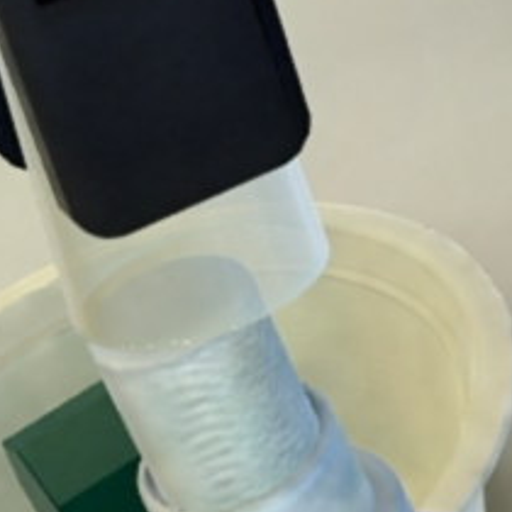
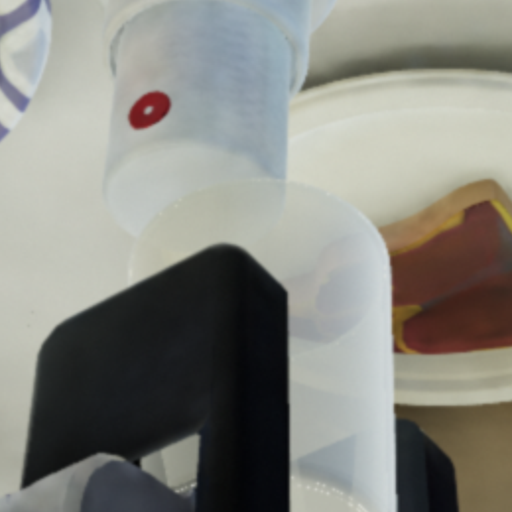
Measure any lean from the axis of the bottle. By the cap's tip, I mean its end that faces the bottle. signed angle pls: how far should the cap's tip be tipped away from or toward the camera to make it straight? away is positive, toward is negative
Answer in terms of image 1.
+7°
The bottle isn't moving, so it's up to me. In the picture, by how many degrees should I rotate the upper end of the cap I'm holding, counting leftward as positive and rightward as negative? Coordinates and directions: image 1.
7°
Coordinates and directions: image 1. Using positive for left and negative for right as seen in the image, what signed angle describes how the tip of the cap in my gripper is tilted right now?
7°
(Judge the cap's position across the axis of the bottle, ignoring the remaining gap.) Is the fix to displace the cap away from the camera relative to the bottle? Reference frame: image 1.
Yes
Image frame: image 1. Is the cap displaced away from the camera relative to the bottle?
No
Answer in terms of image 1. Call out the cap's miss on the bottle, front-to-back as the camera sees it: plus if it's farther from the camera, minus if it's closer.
-6.8 mm
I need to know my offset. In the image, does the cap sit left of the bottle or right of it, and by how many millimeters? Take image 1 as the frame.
Right of it, 3.7 mm
